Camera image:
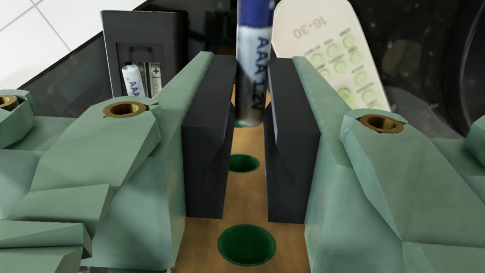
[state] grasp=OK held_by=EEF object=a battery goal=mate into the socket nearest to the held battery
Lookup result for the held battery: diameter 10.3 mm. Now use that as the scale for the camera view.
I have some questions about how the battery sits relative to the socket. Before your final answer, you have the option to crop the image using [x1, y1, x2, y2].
[150, 30, 350, 230]
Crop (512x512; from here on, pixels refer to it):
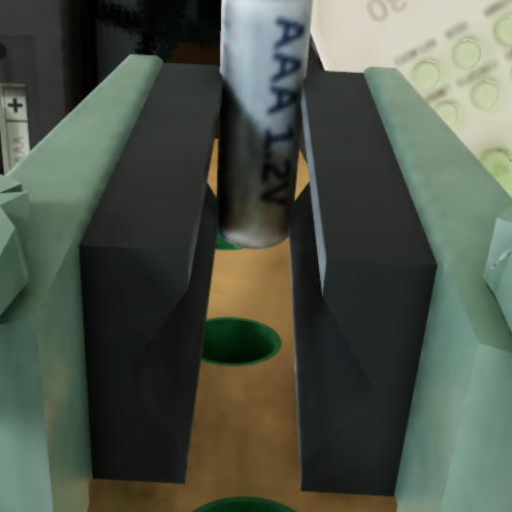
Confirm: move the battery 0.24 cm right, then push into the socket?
Not yet. That move goes the wrong way. Tilt the battery's back end 12° farther from the camera, pivoting on its leading end. Shift the battery 0.24 cm left. Then slide it straight in.
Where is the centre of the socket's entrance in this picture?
(231, 340)
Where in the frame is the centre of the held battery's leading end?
(253, 231)
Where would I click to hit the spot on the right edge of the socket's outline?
(276, 342)
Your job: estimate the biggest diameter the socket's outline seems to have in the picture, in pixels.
91 px
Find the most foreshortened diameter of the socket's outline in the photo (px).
44 px
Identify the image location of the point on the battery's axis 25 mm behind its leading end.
(264, 53)
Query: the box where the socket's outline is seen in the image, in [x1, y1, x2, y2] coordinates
[185, 319, 276, 363]
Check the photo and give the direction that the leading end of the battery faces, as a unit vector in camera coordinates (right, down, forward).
[-0.04, 0.81, 0.59]
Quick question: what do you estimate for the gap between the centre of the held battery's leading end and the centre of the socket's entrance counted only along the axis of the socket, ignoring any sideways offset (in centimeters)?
1.66 cm
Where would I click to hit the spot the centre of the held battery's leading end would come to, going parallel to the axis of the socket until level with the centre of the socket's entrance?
(247, 339)
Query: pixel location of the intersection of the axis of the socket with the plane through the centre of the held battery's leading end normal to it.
(235, 232)
